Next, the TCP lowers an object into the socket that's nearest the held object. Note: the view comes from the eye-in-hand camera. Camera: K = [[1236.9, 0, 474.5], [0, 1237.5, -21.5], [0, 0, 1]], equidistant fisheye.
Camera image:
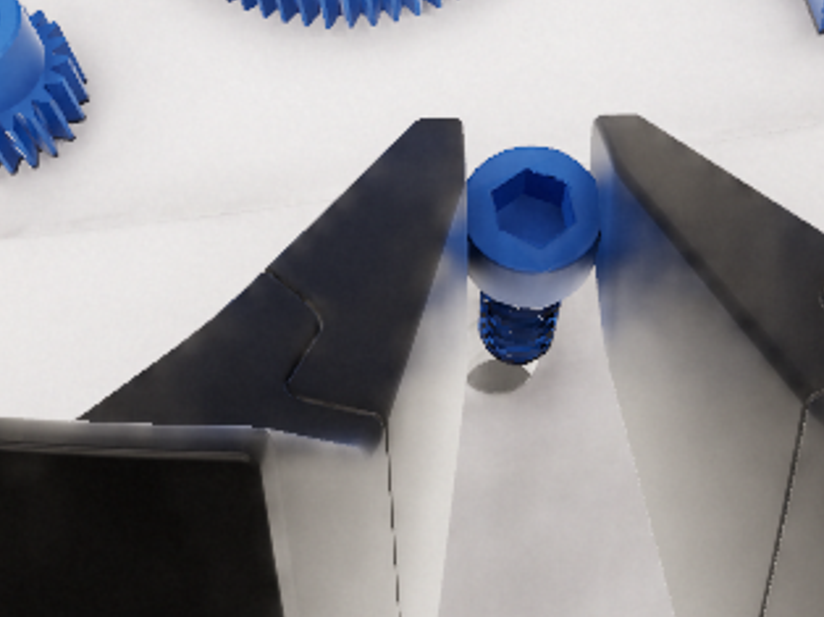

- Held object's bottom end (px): [516, 330]
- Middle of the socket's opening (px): [495, 354]
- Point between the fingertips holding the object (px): [517, 171]
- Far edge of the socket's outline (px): [493, 316]
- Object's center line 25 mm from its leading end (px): [530, 221]
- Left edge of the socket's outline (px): [454, 357]
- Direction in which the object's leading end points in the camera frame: [-0.02, 0.62, 0.78]
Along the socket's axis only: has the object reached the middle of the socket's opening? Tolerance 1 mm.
No
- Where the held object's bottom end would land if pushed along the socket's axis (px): [517, 354]
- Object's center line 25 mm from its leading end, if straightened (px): [511, 224]
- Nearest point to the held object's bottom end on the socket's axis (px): [493, 330]
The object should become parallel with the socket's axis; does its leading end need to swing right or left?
Right
